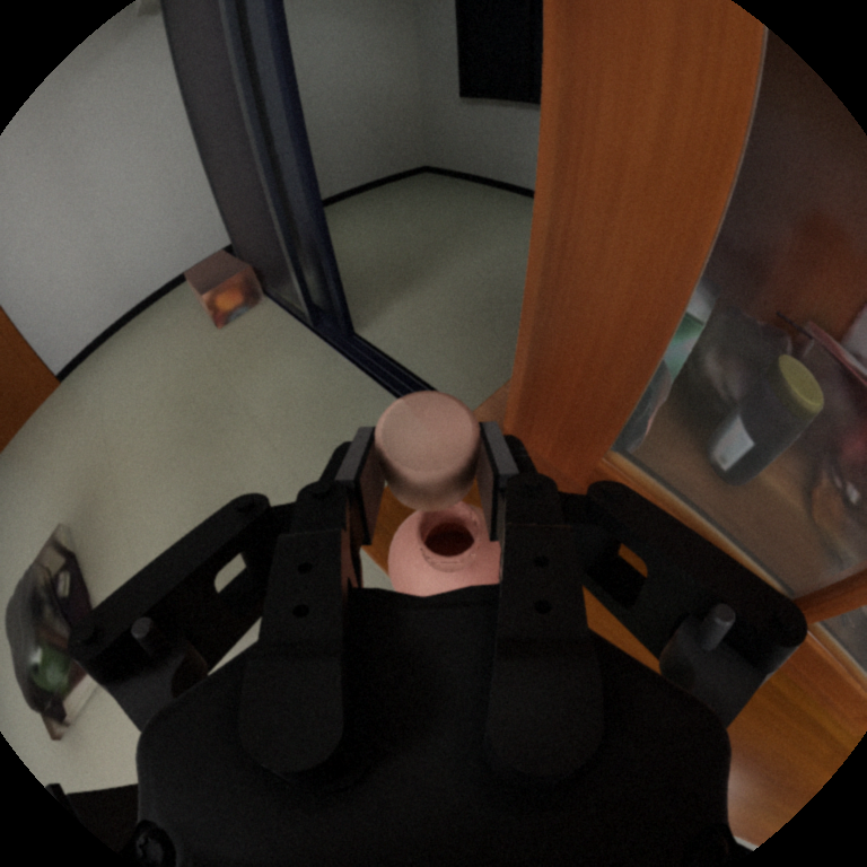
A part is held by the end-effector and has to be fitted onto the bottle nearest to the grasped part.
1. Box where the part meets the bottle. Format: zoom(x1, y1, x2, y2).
zoom(300, 400, 510, 610)
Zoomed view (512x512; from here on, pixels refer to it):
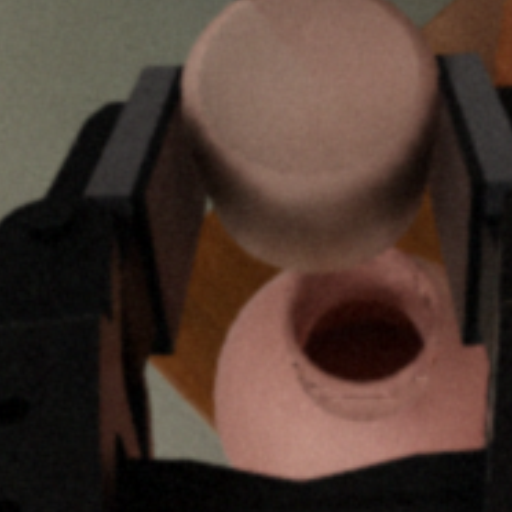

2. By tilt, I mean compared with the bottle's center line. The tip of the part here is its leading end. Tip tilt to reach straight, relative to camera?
4° toward the camera.

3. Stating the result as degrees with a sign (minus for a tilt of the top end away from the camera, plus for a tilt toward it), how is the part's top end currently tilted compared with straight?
+4°

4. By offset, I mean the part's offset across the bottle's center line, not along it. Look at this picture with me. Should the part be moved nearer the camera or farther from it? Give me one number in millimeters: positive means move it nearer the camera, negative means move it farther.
+11 mm

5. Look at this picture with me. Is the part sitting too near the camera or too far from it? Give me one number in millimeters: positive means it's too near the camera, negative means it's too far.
-11 mm

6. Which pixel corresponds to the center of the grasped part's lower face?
(316, 168)

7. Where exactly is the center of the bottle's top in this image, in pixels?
(362, 314)

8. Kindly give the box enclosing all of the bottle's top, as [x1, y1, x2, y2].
[280, 240, 443, 392]

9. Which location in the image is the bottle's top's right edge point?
(443, 306)

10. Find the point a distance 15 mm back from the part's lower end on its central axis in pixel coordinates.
(312, 122)

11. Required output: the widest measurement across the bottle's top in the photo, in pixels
163

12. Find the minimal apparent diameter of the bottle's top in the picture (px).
151

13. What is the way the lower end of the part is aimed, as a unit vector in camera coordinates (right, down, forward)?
[0.03, 0.51, 0.86]

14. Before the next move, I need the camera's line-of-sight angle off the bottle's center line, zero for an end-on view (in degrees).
19

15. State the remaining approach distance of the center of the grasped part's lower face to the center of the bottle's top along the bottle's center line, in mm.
36 mm

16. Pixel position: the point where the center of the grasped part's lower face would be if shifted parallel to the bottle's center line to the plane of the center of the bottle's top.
(328, 260)
